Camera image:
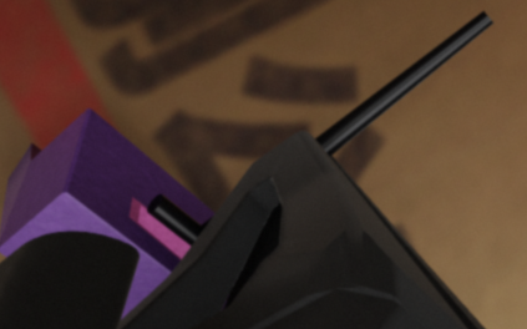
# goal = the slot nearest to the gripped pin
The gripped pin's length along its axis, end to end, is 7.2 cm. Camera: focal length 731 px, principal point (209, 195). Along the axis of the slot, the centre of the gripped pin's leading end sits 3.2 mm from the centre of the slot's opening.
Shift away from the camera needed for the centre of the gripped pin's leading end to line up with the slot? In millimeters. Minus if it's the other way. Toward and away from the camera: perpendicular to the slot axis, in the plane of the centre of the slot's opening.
2.2

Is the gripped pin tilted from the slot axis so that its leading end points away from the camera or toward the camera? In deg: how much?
1.4 deg toward

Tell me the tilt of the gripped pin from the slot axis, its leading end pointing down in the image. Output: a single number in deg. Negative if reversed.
1.9

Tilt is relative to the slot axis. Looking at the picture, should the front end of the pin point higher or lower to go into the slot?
higher
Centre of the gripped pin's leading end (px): (195, 247)
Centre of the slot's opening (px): (188, 252)
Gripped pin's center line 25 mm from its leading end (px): (283, 178)
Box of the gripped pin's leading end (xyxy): [146, 204, 241, 289]
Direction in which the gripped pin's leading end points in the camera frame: [-0.71, 0.58, 0.39]
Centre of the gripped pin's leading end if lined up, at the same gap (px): (199, 245)
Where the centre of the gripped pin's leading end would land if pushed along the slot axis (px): (184, 255)
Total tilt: 2.4 deg
